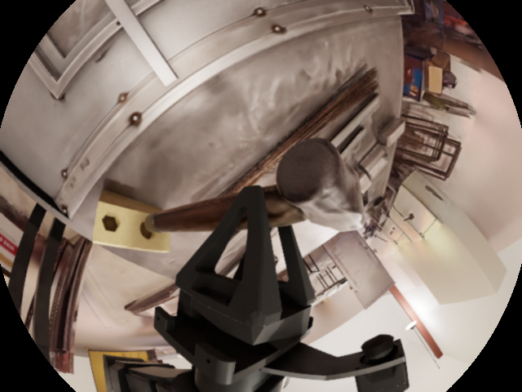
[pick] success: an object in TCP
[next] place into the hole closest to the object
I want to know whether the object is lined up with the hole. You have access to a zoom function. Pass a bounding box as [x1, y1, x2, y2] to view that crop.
[100, 180, 200, 280]
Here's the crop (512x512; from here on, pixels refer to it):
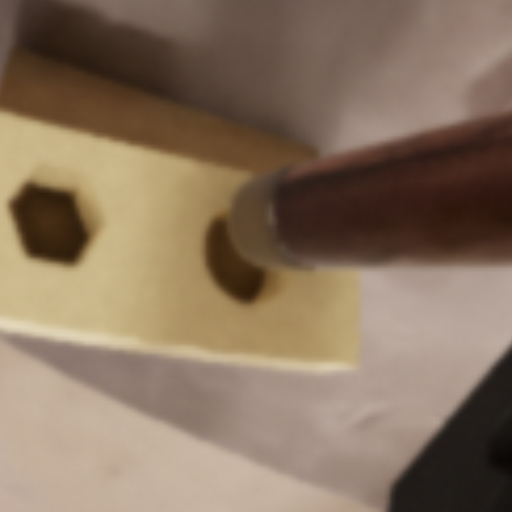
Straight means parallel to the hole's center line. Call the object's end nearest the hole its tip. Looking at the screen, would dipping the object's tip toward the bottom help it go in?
Yes
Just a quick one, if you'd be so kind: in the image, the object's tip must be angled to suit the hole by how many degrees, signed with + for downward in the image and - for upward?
+7°
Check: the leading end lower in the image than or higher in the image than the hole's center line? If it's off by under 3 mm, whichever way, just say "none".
higher
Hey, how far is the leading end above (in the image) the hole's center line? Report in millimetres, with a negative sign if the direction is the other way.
6.1
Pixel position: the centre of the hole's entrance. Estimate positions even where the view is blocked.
x=250, y=252
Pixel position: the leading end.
x=267, y=221
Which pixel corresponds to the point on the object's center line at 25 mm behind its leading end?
x=303, y=217
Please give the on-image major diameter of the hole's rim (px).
103
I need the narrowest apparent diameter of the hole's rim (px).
90
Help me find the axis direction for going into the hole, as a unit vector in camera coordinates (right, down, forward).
[-0.80, 0.28, 0.53]
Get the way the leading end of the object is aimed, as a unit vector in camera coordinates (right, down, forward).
[-0.83, 0.16, 0.54]
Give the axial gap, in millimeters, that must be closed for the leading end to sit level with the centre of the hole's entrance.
Can't tell exactly from this far: about 3 to 34 mm. A closer look would help.
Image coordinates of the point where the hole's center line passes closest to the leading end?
x=272, y=243
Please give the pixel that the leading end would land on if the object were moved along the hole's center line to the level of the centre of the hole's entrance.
x=246, y=232
